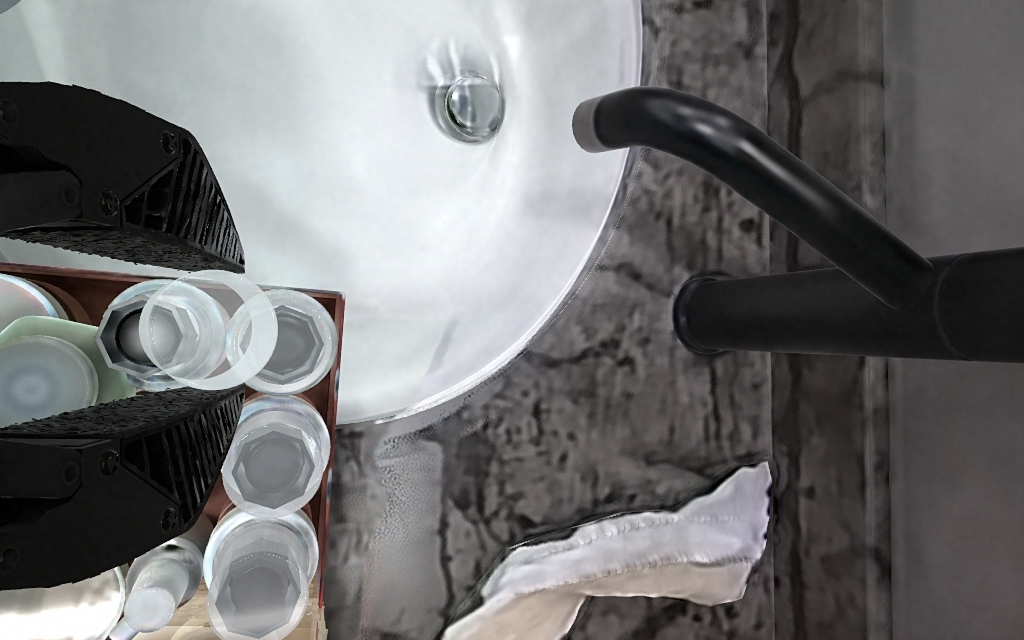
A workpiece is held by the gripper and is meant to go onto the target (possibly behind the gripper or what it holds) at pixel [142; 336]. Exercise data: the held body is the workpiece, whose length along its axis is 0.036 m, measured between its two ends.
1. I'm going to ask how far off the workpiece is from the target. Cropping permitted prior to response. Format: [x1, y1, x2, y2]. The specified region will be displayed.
[20, 150, 410, 540]
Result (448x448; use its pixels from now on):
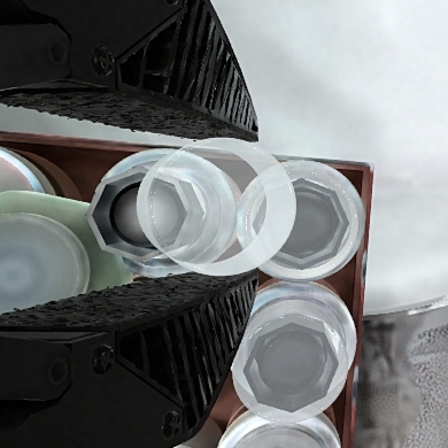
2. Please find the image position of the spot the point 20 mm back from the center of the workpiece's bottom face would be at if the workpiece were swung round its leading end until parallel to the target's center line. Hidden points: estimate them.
(193, 204)
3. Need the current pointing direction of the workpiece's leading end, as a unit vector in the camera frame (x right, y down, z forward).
[-0.54, 0.00, 0.84]
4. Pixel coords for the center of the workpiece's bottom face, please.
(204, 204)
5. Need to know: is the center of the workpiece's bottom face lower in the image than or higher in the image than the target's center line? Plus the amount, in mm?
2.7 mm higher
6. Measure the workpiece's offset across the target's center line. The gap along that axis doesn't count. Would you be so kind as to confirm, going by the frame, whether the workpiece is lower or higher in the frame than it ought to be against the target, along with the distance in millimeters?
Higher, 2.7 mm
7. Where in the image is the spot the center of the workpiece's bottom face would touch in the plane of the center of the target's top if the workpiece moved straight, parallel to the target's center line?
(209, 204)
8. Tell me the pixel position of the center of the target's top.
(140, 214)
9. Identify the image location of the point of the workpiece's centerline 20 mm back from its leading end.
(215, 205)
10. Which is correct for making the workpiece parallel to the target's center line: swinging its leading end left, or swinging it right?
right
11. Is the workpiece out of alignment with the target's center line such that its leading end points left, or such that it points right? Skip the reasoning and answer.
left
